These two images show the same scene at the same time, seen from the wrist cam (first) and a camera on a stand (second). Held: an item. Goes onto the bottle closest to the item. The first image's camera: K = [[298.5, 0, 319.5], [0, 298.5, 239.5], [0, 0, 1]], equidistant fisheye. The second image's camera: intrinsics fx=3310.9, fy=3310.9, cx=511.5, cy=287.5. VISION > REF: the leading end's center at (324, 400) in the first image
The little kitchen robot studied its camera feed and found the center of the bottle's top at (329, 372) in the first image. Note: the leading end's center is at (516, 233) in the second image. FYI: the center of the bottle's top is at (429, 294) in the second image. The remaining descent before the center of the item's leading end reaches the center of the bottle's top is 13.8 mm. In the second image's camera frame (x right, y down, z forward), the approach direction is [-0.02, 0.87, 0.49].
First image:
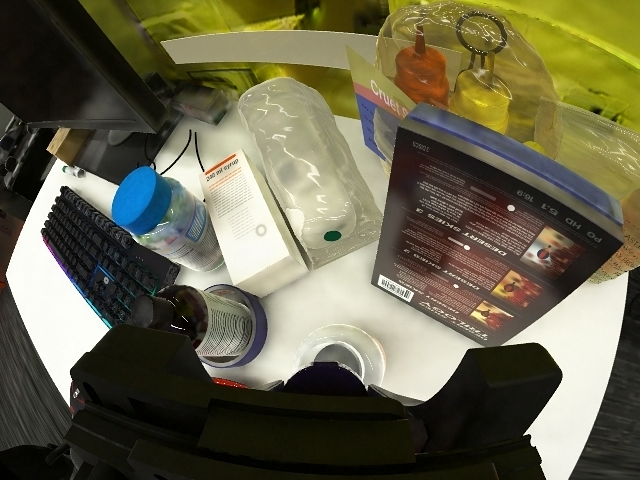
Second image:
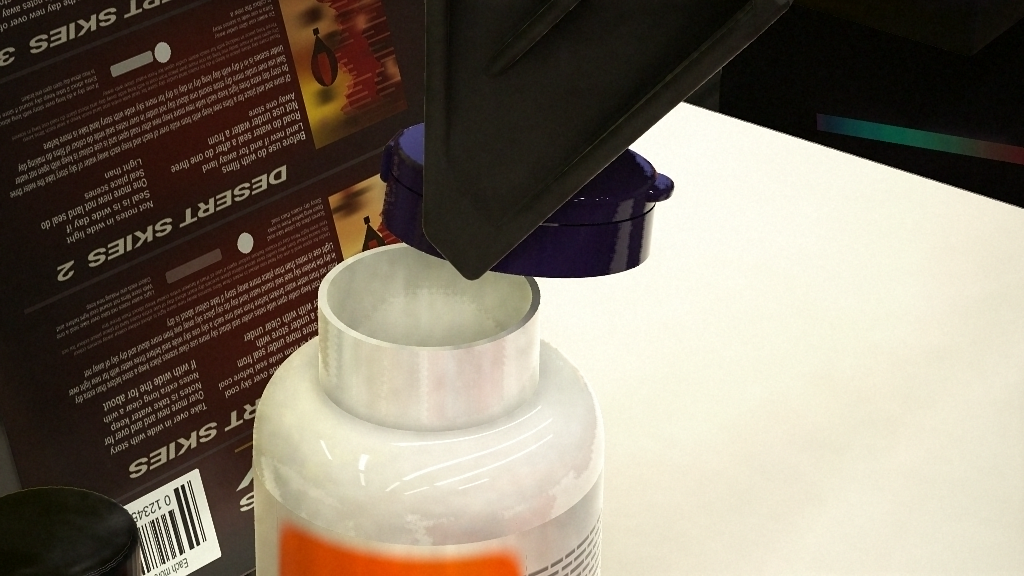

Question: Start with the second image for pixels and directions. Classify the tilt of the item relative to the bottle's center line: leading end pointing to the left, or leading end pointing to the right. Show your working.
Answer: Leading end at (516, 233)
10 mm back along its center line: (523, 178)
If it were straight, that would be at (517, 182)
The difference has a component of 6.6 px to the right
At about 5.79 px/mm, that's 6.6 / 5.79 = 1.1 mm
Its tail end leans asin(1.1 / 10) = 6° that way, so its leading end points to the left
Answer: left

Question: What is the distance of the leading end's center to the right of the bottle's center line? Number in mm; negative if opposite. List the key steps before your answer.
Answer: Leading end at (516, 233), bottle at (429, 294)
Gap along the axis ≈ 13.8 mm
Pushed straight on, it lands at (514, 302)
Its miss has a component of 85.8 px to the right
Scale that way ≈ 5.68 px/mm
Offset = 85.8 / 5.68 = 15.1 mm
Answer: 15.1

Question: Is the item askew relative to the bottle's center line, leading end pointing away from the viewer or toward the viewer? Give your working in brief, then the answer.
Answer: Leading end at (516, 233)
10 mm back along its center line: (523, 178)
If it were straight, that would be at (517, 182)
The difference has a component of 5.0 px away from the viewer
At about 2.69 px/mm, that's 5.0 / 2.69 = 1.9 mm
Its tail end leans asin(1.9 / 10) = 11° that way, so its leading end points toward the viewer
Answer: toward

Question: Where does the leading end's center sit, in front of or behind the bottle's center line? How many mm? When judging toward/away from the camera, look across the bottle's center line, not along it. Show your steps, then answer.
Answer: The second image: leading end at (516, 233), bottle at (429, 294)
The first image: leading end at (324, 400), bottle at (329, 372)
Let g be the gap along the axis, d the offset away from the second image's camera, and s the offset to the right in the second image
s ≈ 15.1 mm
In the second image it looks 10.8 mm out along the axis: 0.87 g + 0.49 d - 0.01 s = 10.8
In the first image it looks 8.6 mm out along the axis: 0.22 g - 0.95 d + 0.22 s = 8.6
Solving: g = 13.9 mm, d = -2.3 mm
Answer: 2.3 mm in front
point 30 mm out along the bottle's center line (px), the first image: (317, 376)
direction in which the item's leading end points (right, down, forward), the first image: [0.03, 0.27, 0.96]
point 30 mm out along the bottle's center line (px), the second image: (429, 143)
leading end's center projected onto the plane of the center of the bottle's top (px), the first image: (329, 396)

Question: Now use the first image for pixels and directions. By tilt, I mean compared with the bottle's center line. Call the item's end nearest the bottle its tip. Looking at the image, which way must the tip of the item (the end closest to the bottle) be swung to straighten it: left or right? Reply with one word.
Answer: right

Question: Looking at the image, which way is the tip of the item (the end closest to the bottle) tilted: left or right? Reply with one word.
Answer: left
